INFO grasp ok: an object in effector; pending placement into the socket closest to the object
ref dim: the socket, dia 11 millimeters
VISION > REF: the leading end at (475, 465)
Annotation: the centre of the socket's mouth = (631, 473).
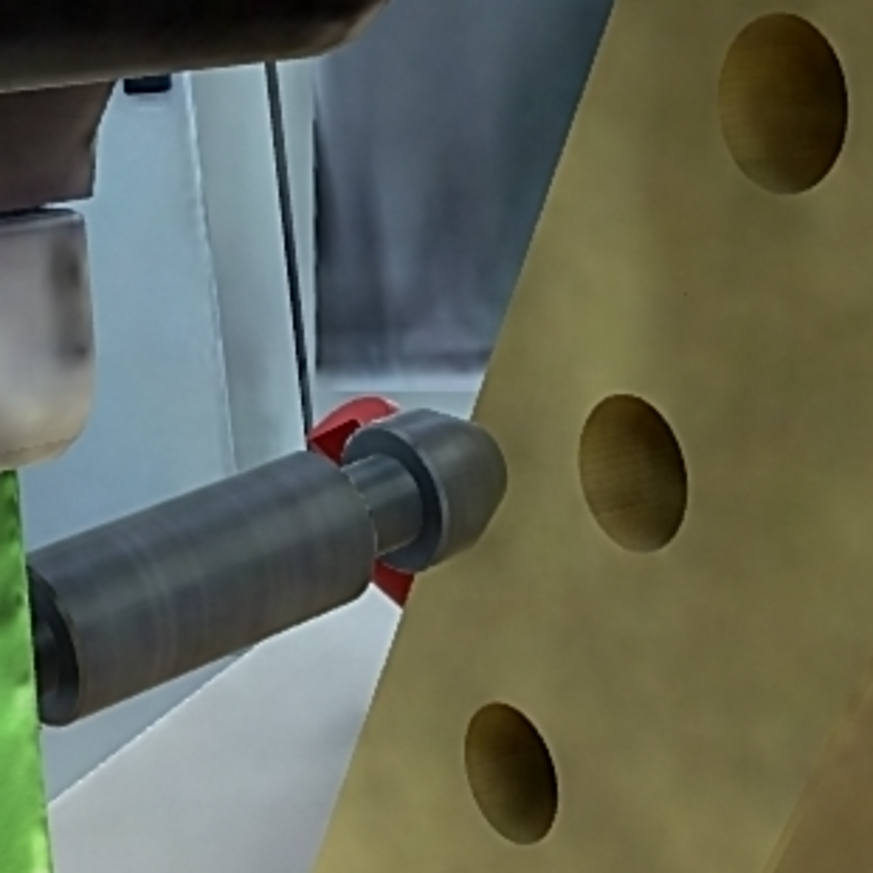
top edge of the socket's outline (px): (613, 394)
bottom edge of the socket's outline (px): (649, 552)
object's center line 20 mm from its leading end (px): (244, 558)
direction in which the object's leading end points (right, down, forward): [0.72, -0.30, 0.63]

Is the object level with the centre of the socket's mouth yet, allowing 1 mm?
no
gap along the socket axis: 12.9 mm
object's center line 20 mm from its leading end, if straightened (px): (219, 522)
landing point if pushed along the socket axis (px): (622, 432)

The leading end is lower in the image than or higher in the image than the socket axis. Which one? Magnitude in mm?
2.9 mm higher

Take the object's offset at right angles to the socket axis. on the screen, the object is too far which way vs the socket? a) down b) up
b

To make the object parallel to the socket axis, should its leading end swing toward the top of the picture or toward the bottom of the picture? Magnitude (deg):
7.0° down

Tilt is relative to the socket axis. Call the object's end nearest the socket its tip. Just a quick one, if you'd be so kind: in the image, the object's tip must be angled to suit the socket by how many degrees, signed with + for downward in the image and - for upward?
+7.0°

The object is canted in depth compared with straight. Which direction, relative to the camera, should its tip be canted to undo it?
Toward the camera

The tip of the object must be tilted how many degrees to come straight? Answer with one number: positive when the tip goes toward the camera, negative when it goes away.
+4.5°
